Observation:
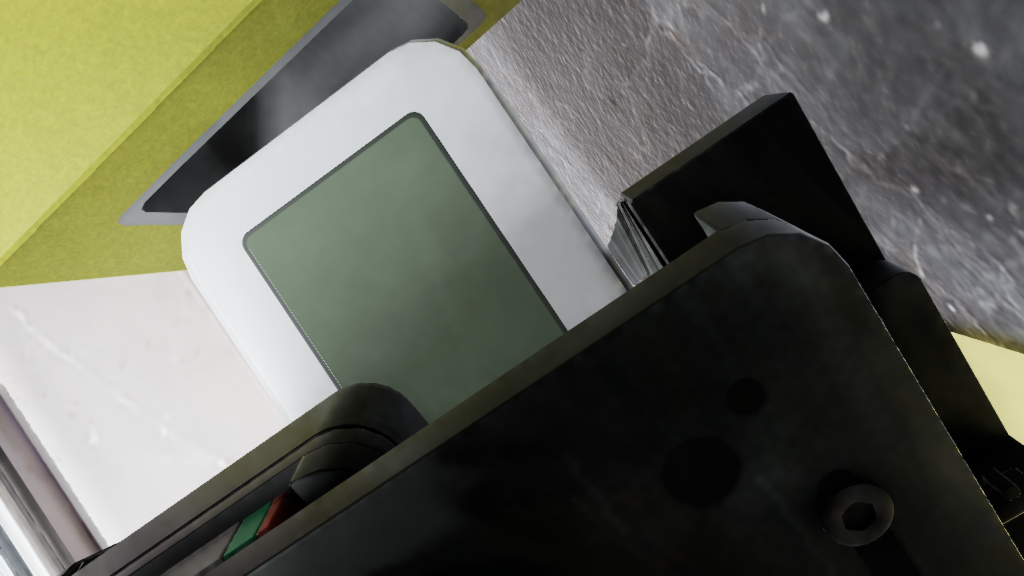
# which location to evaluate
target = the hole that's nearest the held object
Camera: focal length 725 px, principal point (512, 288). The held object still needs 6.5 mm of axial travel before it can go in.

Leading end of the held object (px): (332, 135)
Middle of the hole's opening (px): (315, 112)
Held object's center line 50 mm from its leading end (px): (453, 316)
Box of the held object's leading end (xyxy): [177, 29, 457, 213]
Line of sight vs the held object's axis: 72°
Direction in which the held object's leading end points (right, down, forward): [-0.56, -0.83, 0.01]
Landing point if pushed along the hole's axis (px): (316, 113)
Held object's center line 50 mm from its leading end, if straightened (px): (458, 311)
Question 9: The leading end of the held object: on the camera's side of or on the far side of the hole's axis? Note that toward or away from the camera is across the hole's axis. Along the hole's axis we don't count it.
Far side
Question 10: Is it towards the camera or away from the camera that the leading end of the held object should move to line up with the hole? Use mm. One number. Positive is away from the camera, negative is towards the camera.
-0.8
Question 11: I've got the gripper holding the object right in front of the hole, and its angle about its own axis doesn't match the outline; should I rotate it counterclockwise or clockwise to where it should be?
Rotate it 7° counterclockwise.
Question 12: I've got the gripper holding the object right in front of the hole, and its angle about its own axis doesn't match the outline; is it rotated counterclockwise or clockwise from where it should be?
It's rotated 7° clockwise from where it should be.
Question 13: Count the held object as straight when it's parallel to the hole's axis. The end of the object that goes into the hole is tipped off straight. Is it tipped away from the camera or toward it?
toward
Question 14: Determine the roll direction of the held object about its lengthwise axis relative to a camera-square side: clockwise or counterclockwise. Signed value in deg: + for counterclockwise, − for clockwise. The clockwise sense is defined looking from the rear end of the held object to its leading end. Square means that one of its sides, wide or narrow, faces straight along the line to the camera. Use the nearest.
14
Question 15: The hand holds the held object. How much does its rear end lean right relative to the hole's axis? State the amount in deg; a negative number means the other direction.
-2
